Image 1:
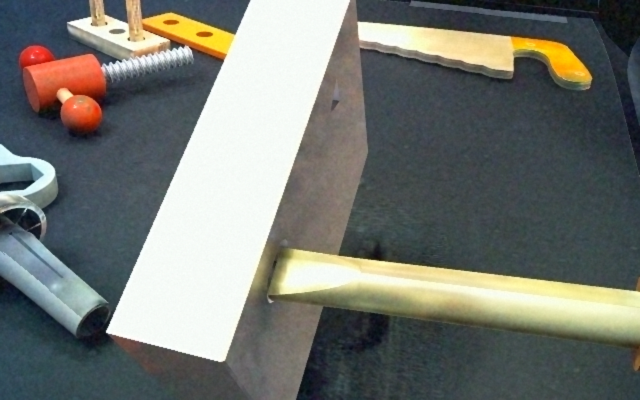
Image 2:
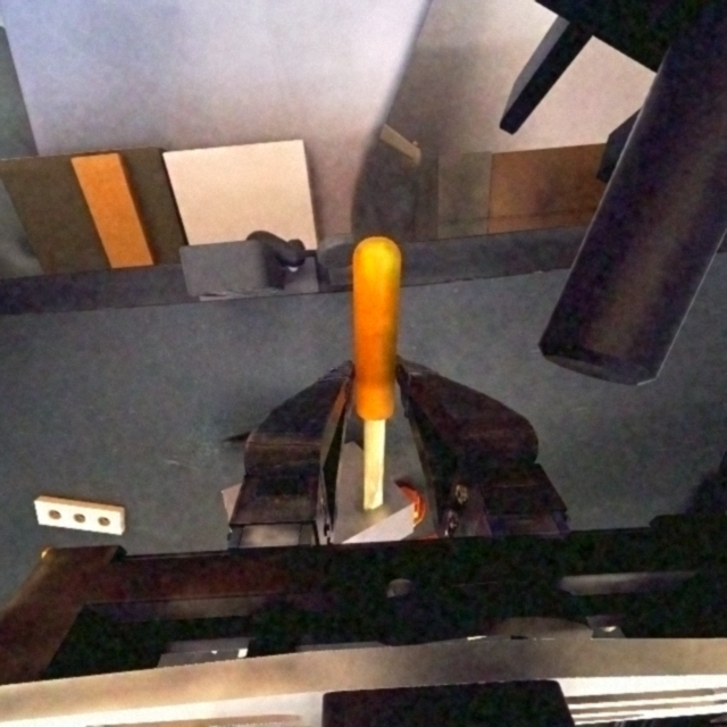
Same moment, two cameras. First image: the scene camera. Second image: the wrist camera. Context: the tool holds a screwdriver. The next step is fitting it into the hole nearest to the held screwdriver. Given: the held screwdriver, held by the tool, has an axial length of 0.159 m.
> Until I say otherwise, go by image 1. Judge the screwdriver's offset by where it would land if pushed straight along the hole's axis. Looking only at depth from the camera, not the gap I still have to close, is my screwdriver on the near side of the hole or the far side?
It's on the near side.
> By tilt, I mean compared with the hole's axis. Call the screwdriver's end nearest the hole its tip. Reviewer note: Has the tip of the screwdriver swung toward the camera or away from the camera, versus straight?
The tip has swung 5° away from the camera.
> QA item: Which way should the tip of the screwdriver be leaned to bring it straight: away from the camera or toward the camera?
The tip should be leaned 5° toward the camera.
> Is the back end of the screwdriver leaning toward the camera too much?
Yes
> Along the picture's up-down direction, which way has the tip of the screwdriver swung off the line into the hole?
Downward
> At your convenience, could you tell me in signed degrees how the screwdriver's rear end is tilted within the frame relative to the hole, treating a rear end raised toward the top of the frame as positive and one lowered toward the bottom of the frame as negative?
+5°
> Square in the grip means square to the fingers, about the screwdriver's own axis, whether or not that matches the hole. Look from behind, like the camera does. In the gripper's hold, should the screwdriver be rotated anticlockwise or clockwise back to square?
It should be rotated clockwise by 28 degrees.
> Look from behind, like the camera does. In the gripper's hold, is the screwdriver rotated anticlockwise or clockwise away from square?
It's rotated anticlockwise by 28 degrees.
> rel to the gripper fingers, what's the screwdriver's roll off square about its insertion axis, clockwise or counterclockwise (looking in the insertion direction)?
counterclockwise
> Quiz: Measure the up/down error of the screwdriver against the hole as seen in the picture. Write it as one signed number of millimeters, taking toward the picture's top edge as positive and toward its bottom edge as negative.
-0.7 mm
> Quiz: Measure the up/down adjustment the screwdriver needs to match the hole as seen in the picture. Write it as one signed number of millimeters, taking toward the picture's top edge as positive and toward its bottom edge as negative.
+0.7 mm
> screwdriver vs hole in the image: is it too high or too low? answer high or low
low
